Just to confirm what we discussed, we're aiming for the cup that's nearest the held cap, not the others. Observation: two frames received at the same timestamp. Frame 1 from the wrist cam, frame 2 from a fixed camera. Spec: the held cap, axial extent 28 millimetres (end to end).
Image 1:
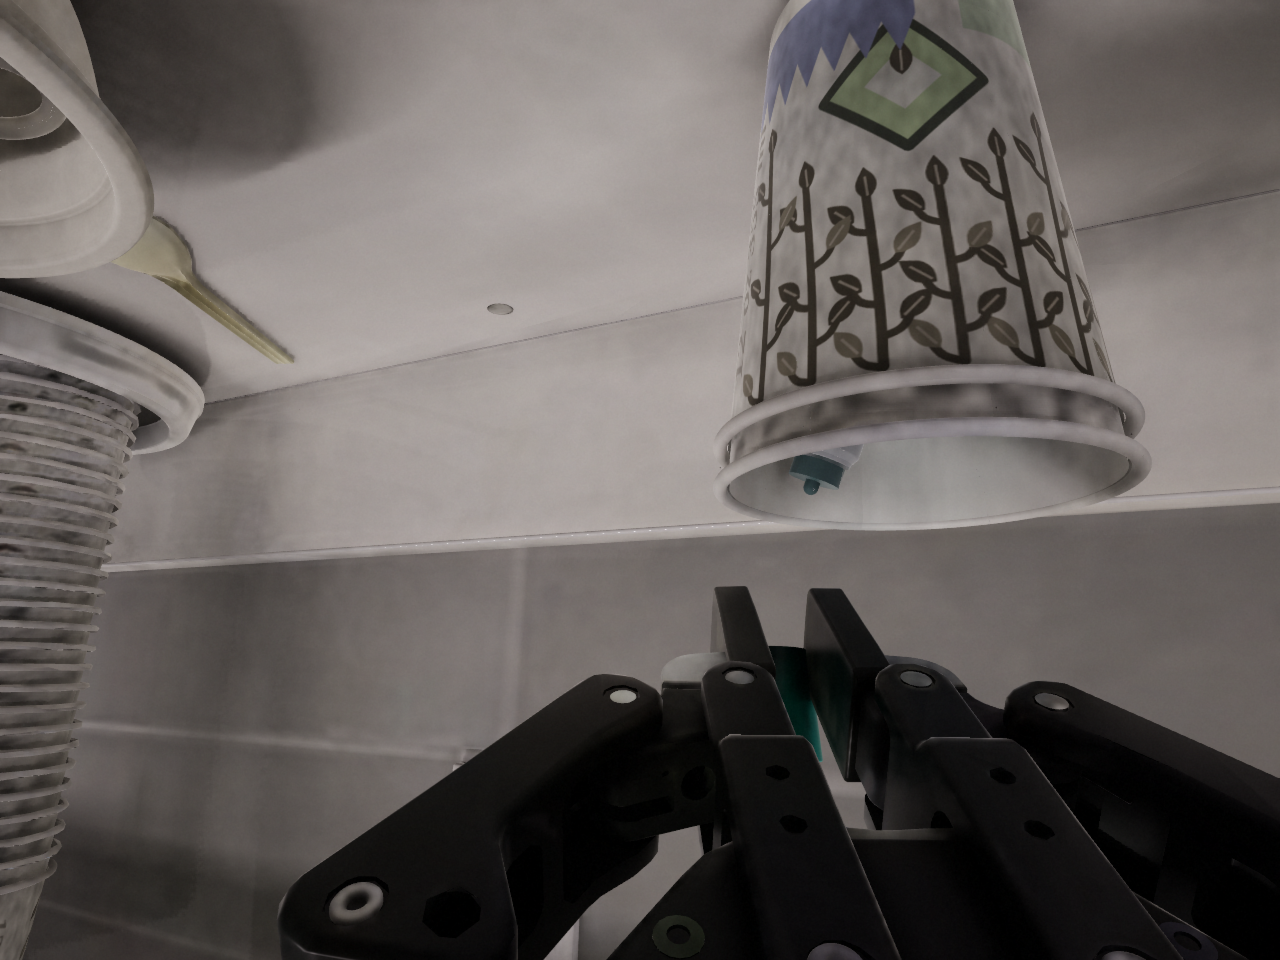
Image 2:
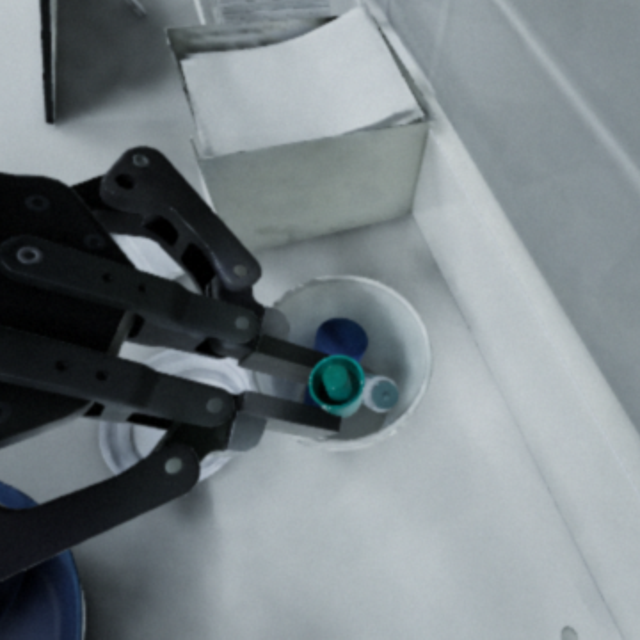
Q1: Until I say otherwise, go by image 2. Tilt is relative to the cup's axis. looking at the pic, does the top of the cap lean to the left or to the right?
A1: left
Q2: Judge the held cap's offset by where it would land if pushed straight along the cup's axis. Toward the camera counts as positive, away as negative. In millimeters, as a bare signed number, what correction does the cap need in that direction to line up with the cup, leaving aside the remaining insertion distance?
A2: -31.4
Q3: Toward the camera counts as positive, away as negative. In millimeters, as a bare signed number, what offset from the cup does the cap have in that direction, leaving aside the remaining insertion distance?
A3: 31.4
